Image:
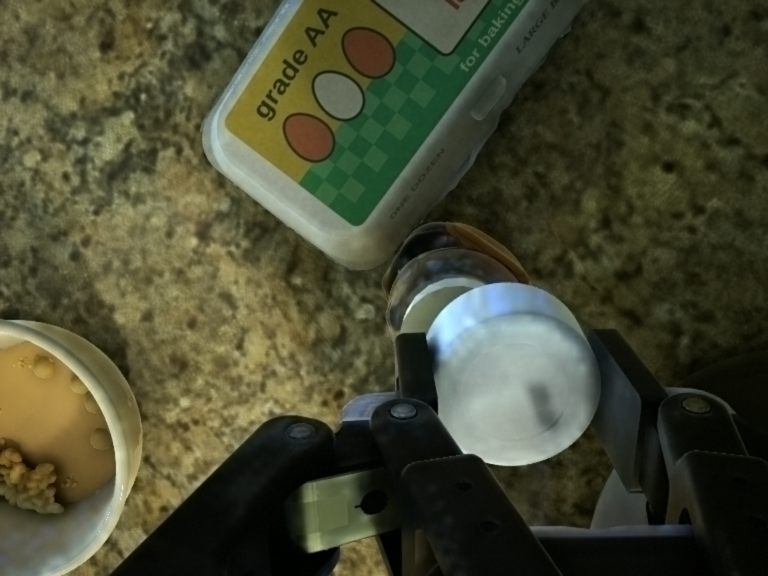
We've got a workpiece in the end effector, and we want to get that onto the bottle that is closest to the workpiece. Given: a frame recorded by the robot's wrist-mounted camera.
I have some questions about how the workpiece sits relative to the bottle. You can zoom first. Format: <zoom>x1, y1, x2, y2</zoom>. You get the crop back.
<zoom>340, 170, 690, 520</zoom>
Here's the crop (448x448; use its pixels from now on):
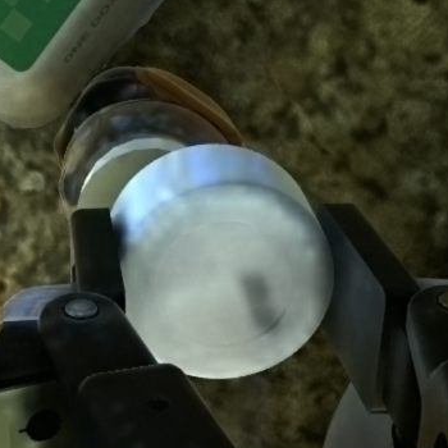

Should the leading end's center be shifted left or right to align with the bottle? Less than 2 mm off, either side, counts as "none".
Left

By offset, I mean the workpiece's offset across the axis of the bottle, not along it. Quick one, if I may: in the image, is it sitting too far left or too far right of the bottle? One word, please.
right

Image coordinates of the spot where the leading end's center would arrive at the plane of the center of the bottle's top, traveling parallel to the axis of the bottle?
[200, 208]

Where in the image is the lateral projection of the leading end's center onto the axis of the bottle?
[149, 258]

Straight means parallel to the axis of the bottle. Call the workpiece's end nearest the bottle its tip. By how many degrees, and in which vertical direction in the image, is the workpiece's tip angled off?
9° up

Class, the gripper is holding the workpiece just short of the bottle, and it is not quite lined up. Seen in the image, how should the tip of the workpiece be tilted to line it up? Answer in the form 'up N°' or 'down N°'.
down 9°

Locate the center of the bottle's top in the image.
[150, 223]

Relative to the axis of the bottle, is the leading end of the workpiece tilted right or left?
Left

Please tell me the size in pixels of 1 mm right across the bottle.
4.3

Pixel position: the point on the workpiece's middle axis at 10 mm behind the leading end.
[216, 264]

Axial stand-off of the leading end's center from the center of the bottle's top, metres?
Unclear when looking along the axis: roughly 0.0240 to 0.0460 m. A side view would help.

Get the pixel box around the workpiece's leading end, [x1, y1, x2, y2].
[105, 143, 313, 333]

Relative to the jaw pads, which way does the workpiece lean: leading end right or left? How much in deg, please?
Right, 1°

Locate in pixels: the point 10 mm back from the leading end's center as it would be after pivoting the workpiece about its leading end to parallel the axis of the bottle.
[212, 255]

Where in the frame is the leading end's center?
[208, 241]

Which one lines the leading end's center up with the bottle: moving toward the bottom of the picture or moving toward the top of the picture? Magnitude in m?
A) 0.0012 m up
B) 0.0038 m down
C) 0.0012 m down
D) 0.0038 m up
B
